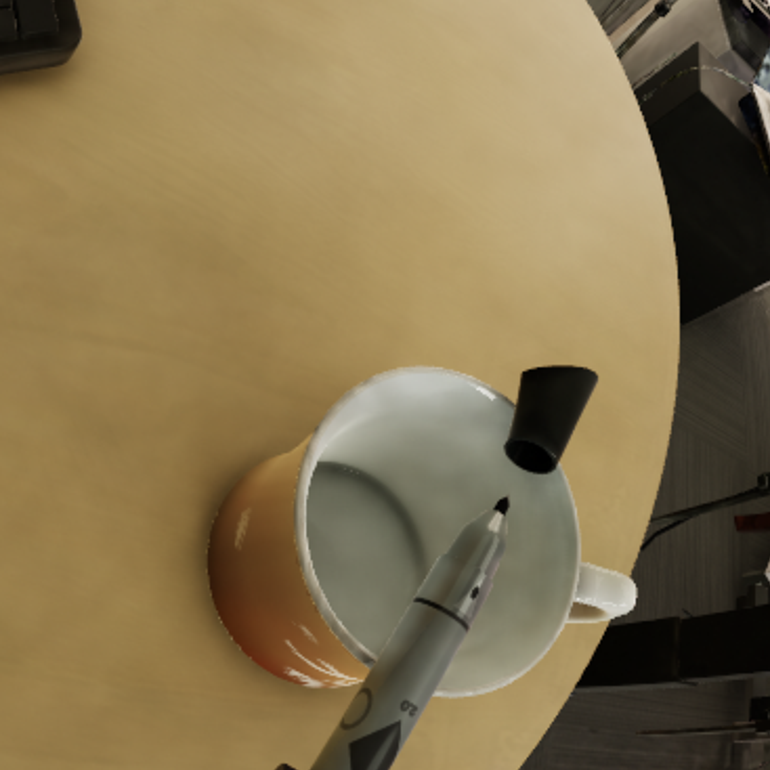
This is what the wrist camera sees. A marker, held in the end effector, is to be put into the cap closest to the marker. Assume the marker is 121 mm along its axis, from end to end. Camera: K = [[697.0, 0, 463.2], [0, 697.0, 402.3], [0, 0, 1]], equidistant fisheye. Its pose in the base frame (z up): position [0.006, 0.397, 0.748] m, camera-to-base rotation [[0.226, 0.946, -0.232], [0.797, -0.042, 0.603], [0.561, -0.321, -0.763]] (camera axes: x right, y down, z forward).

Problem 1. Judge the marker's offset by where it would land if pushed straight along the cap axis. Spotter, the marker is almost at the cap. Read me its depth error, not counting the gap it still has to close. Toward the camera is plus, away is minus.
+9.5 mm

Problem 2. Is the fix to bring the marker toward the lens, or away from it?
Away from the lens, 9.5 mm.

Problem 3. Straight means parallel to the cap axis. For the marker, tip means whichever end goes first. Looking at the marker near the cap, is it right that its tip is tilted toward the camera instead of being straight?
Yes

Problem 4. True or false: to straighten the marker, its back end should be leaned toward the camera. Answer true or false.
true

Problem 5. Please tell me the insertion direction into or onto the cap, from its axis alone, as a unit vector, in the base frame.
[-0.70, 0.71, 0.01]

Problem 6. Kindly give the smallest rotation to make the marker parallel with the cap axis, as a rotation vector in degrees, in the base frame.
[-4, -4, 0]

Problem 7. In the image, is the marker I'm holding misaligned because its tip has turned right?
Yes

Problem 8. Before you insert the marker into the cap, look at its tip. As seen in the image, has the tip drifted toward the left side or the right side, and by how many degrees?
The right side, 2 degrees

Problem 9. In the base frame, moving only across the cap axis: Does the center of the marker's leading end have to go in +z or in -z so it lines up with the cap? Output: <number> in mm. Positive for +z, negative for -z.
-8.2

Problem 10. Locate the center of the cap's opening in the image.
(530, 456)

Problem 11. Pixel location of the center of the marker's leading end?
(508, 494)

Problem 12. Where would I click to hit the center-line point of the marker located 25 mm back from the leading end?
(463, 575)

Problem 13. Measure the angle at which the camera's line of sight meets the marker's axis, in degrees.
64

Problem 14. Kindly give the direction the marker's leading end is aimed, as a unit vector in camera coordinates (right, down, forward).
[0.47, -0.73, 0.51]

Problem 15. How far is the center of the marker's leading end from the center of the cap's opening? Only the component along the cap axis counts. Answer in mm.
20.1 mm

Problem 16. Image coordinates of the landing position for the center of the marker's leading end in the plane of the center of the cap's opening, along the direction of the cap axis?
(536, 437)

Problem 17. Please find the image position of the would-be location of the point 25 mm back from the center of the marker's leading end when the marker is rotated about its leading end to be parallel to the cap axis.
(468, 574)
